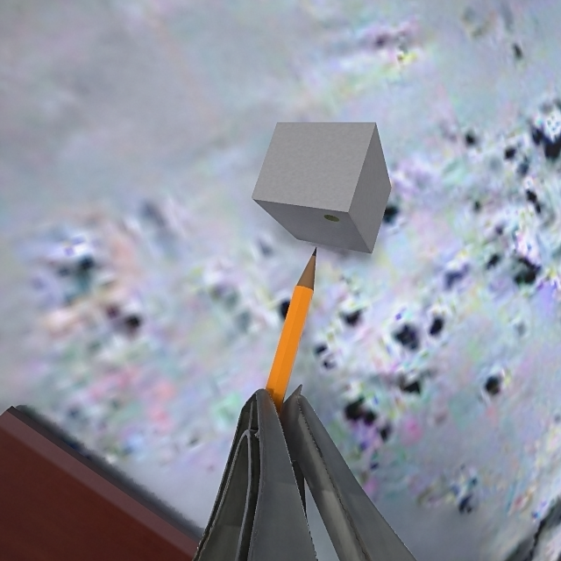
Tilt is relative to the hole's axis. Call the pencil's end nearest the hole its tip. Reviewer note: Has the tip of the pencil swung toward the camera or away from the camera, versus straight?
The tip has swung 5° away from the camera.

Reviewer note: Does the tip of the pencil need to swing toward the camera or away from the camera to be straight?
The tip needs to swing 5° toward the camera.

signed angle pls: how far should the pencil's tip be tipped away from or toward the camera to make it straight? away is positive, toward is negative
-5°

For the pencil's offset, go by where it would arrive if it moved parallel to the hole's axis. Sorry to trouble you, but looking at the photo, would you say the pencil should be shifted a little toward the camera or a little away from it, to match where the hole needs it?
toward

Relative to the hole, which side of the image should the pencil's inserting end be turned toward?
Right

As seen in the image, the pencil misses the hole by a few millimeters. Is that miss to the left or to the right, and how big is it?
To the left, 2.2 mm

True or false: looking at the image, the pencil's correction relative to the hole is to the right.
True

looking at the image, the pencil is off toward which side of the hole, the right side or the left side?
the left side
